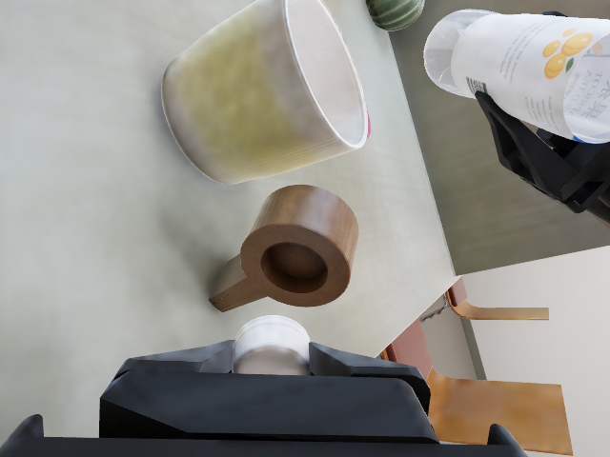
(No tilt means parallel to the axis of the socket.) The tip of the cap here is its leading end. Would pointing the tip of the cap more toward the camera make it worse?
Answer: No
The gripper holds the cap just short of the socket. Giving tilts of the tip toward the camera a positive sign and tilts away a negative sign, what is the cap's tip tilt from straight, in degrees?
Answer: -16.9°
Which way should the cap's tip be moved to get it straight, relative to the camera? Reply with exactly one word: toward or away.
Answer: toward
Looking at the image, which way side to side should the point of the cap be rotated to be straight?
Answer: Right
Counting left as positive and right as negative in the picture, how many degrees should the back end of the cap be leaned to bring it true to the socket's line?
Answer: 10.8°
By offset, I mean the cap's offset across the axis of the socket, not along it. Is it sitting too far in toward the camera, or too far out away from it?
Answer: Too far out away from it
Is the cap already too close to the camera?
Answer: No
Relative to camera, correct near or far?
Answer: Near
